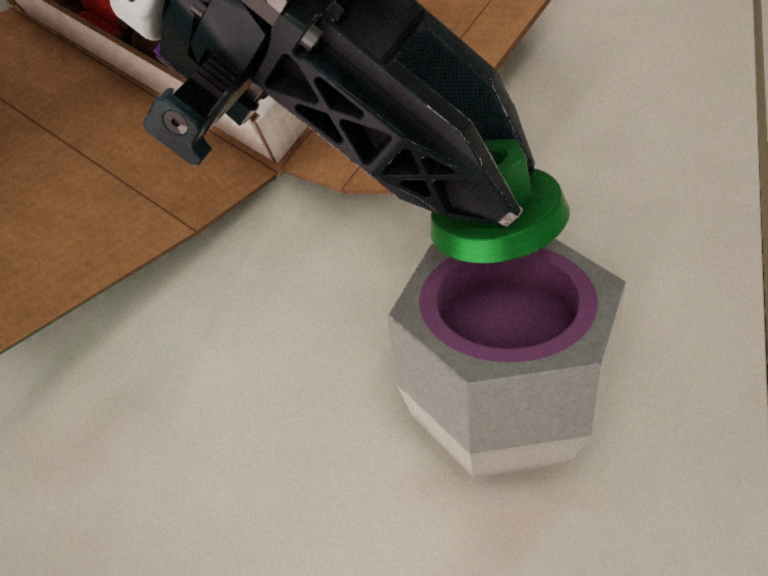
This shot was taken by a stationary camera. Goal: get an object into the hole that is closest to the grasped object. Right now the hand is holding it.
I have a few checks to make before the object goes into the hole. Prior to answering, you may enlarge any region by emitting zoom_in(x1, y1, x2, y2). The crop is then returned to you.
zoom_in(390, 120, 630, 360)
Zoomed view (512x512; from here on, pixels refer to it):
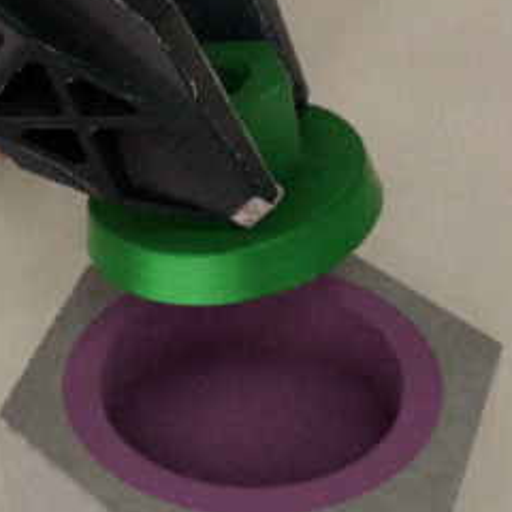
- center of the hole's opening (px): (249, 378)
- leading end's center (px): (231, 214)
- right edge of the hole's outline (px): (404, 379)
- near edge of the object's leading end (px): (229, 307)
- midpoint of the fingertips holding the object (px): (283, 160)
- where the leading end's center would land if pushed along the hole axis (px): (231, 327)

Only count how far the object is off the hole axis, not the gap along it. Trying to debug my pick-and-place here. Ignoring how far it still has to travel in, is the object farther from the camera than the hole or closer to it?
Farther

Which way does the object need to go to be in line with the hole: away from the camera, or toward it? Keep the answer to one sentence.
It needs to go toward the camera.

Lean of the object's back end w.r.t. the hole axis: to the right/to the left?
left

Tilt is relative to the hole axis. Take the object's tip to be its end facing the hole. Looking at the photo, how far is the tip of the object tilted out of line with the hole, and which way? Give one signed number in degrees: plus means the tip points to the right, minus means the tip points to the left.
9°
